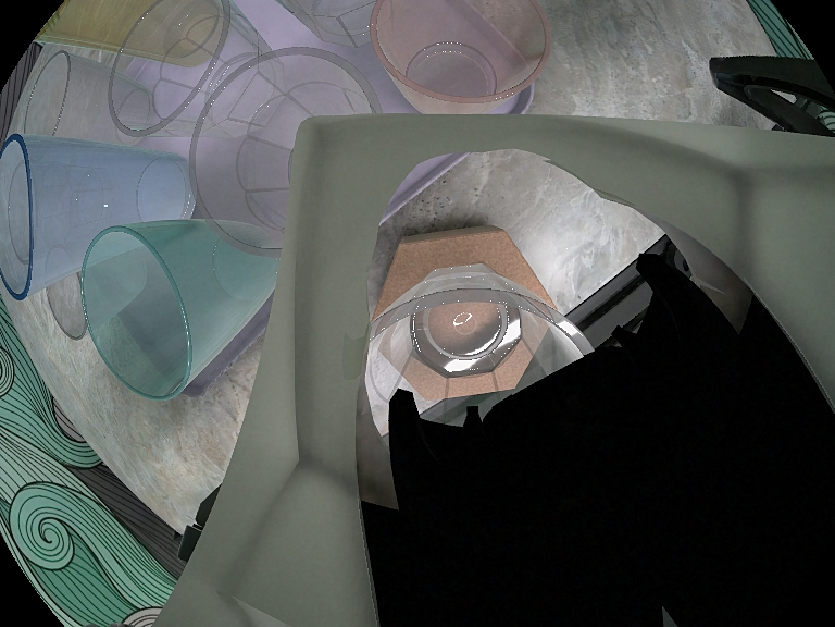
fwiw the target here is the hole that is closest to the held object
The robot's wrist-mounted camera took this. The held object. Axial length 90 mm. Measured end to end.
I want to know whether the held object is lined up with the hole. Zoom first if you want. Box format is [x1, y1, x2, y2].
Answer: [370, 170, 660, 460]
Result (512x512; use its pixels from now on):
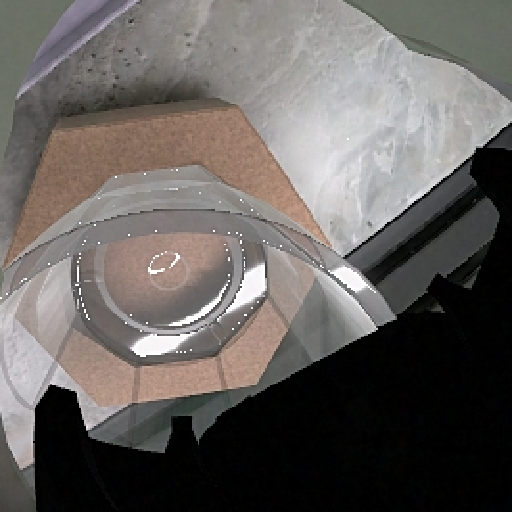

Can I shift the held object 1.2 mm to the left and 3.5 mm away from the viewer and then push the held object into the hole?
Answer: Not yet. Tilt the held object's tail end 4 degrees to the right, pivoting on its leading end. Then make that move, and guide it straight in.

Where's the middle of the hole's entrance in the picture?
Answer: (165, 270)

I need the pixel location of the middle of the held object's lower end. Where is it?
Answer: (168, 267)

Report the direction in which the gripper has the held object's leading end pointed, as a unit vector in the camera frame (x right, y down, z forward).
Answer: [0.11, -0.32, 0.94]

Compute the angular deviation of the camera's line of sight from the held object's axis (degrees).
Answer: 20 degrees

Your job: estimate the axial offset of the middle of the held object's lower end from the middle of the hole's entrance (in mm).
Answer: 6.4 mm

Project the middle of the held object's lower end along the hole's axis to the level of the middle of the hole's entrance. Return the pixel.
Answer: (166, 259)
